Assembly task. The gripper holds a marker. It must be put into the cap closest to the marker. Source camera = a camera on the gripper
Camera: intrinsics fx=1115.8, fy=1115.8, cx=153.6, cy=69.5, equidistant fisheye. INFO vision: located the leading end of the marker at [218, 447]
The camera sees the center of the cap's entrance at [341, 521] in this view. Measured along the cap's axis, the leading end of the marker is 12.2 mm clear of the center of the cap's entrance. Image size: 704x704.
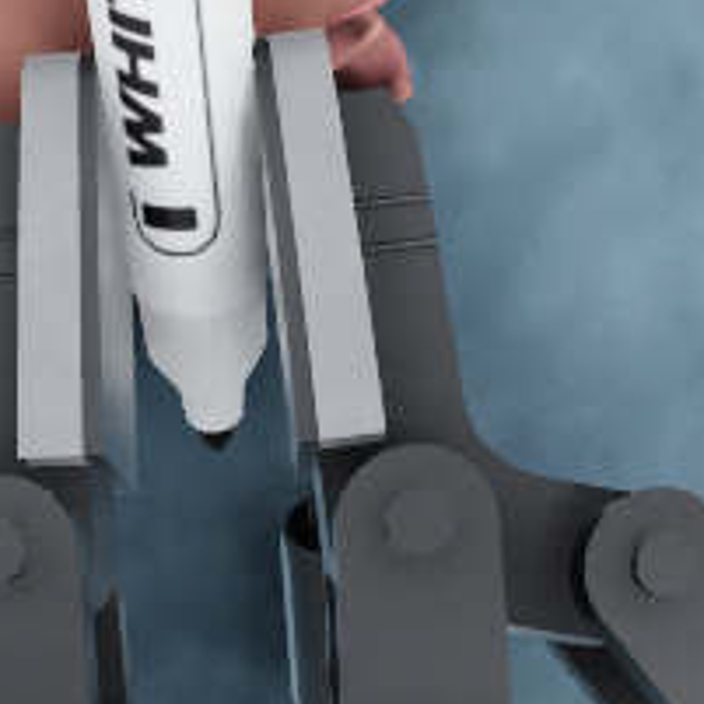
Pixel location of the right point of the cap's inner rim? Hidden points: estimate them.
[395, 515]
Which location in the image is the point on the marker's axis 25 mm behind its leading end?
[200, 281]
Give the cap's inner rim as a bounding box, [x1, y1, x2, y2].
[287, 490, 395, 555]
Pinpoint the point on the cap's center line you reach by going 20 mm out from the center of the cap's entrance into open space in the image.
[332, 380]
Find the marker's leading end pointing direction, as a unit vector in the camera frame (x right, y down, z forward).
[0.11, 0.88, 0.46]
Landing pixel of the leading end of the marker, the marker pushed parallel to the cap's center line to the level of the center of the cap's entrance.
[228, 529]
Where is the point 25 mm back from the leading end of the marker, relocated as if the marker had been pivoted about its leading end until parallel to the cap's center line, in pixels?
[194, 251]
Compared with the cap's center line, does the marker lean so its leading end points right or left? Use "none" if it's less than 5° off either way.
none
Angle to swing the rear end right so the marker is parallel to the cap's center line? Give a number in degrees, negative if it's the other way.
-1
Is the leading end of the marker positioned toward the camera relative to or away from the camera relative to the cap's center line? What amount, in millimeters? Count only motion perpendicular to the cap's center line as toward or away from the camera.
Away, 0.6 mm
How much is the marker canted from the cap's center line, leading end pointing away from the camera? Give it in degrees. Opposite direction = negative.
14
